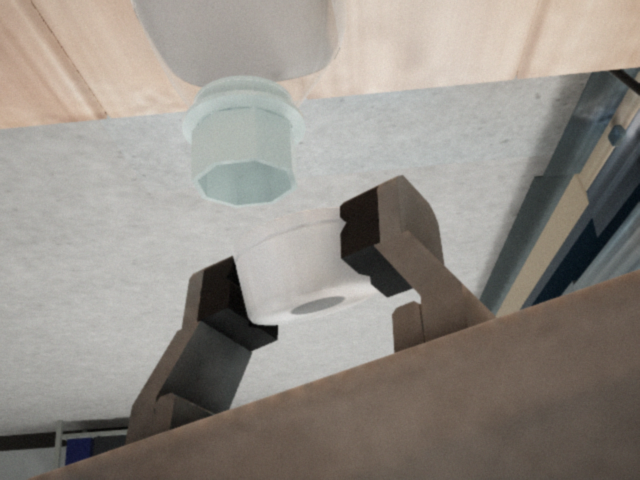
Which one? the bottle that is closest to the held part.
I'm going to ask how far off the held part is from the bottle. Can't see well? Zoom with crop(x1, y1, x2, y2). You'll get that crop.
crop(180, 70, 500, 390)
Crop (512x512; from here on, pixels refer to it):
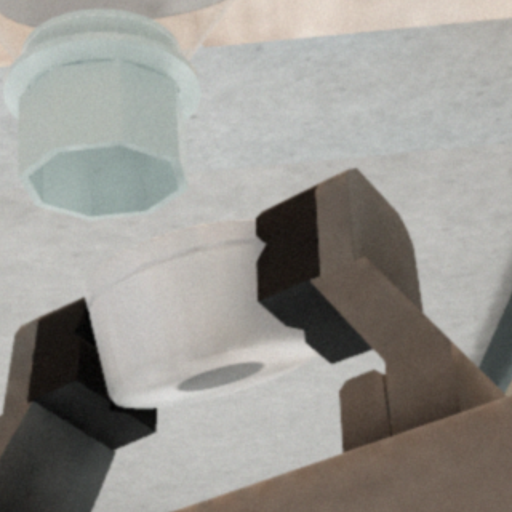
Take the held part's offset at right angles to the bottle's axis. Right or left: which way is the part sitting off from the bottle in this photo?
right
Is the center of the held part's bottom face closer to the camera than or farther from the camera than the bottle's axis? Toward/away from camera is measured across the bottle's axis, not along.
closer
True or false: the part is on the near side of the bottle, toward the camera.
True
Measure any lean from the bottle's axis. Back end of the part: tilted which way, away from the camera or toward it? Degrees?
Away from the camera, 5°
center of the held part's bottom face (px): (189, 263)
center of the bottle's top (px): (105, 183)
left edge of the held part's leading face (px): (82, 288)
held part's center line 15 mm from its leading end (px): (216, 360)
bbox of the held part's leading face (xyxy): [82, 217, 293, 302]
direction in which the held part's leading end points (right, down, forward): [-0.26, -0.92, 0.29]
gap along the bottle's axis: 15.4 mm
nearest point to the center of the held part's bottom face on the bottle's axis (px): (107, 276)
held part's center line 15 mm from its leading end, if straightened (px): (195, 361)
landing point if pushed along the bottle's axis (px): (184, 169)
